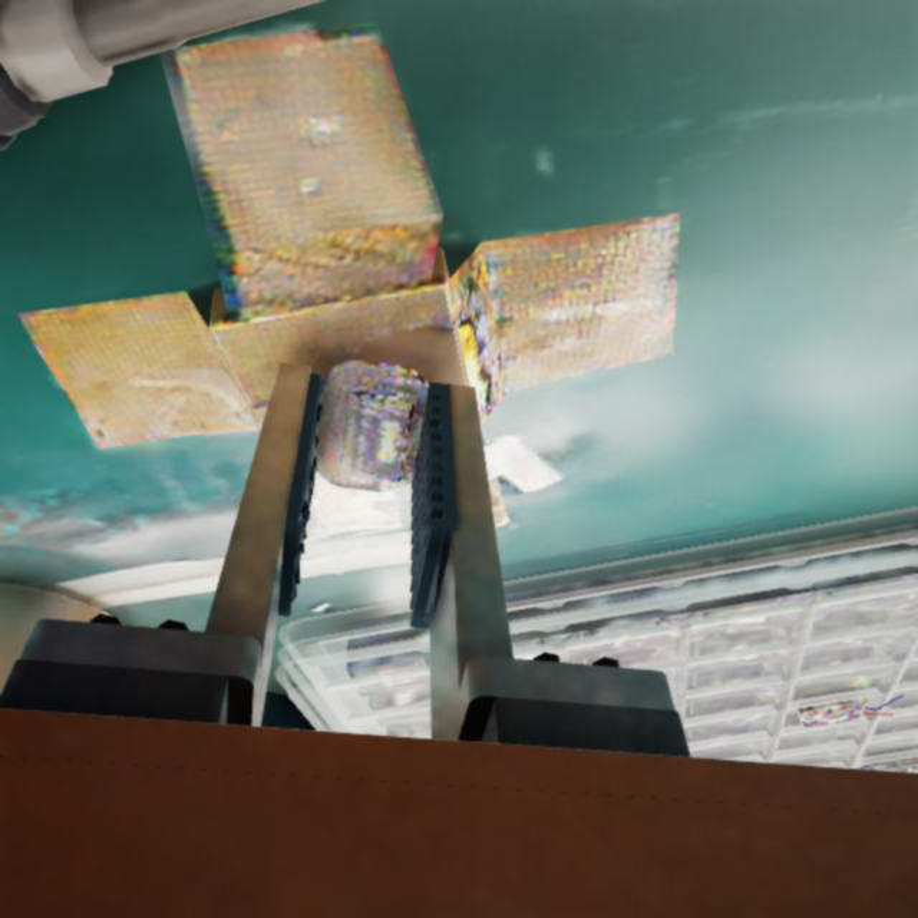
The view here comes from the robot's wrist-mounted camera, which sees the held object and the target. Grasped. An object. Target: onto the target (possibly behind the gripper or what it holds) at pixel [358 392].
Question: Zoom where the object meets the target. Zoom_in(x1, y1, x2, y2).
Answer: zoom_in(60, 110, 600, 650)
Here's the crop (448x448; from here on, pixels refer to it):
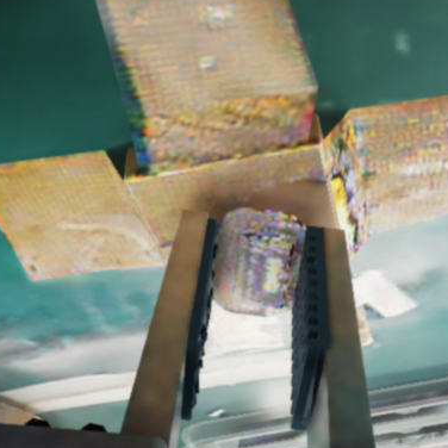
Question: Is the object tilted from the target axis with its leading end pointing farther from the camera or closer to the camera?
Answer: farther
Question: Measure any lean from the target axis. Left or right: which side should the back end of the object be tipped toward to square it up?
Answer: Right
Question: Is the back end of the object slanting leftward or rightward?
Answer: It slants leftward.
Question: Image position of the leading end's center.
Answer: (258, 263)
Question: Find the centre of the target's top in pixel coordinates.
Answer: (247, 234)
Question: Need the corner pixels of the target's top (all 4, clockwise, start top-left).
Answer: (119, 179), (323, 141), (352, 279), (187, 308)
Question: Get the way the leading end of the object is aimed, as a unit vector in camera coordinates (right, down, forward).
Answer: [-0.06, -0.53, 0.84]
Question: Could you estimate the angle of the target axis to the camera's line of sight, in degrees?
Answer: 47 degrees
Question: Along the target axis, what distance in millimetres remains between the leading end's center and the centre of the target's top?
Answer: 10.0 mm
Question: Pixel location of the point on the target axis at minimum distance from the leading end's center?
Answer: (248, 265)
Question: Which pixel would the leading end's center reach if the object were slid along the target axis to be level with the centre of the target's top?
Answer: (257, 232)
